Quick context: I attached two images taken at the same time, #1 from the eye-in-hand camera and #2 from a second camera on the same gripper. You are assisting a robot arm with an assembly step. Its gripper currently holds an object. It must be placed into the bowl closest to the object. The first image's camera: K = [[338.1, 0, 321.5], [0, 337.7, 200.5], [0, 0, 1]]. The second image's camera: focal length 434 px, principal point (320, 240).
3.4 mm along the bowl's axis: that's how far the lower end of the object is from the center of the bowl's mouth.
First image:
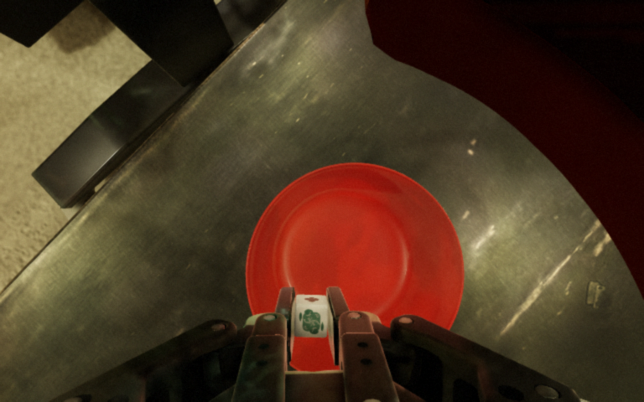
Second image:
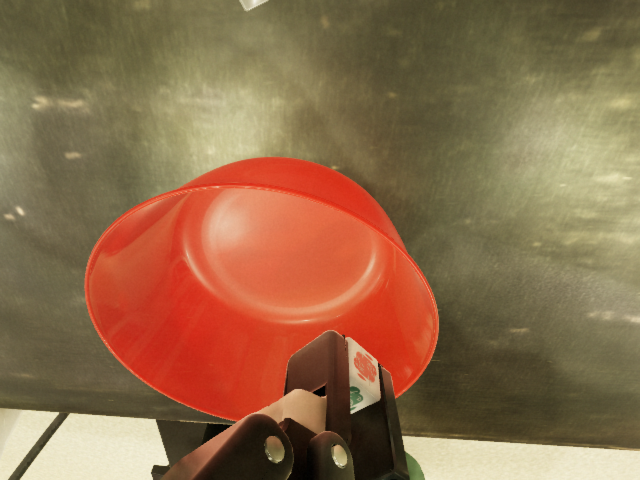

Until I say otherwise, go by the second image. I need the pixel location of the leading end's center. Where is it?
(345, 357)
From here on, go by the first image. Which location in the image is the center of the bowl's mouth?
(355, 273)
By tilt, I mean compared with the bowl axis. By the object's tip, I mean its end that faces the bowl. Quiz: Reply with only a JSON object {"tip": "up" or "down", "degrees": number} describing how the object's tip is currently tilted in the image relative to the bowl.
{"tip": "up", "degrees": 4}
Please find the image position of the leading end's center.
(310, 309)
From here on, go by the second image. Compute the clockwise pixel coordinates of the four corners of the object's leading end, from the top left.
(312, 355), (349, 334), (379, 359), (342, 378)
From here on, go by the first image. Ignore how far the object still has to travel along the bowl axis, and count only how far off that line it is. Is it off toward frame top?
No
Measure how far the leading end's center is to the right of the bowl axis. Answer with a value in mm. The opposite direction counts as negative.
-24.2
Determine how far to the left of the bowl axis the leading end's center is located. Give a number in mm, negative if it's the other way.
24.2
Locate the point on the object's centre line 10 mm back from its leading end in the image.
(310, 316)
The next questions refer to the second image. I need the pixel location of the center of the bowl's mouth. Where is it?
(259, 334)
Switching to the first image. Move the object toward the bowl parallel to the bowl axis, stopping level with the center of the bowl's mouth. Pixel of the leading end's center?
(310, 307)
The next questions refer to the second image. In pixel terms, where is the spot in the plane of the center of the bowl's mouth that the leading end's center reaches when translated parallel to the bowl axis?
(346, 349)
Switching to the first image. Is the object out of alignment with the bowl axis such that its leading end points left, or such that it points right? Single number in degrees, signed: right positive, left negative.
0
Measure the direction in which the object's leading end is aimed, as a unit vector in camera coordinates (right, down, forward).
[-0.05, -0.05, 1.00]
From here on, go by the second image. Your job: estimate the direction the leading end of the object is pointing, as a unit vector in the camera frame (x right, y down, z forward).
[0.04, -0.57, 0.82]
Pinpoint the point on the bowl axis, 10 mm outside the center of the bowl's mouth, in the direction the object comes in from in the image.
(253, 358)
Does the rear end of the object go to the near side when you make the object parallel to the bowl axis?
No
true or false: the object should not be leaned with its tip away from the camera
true
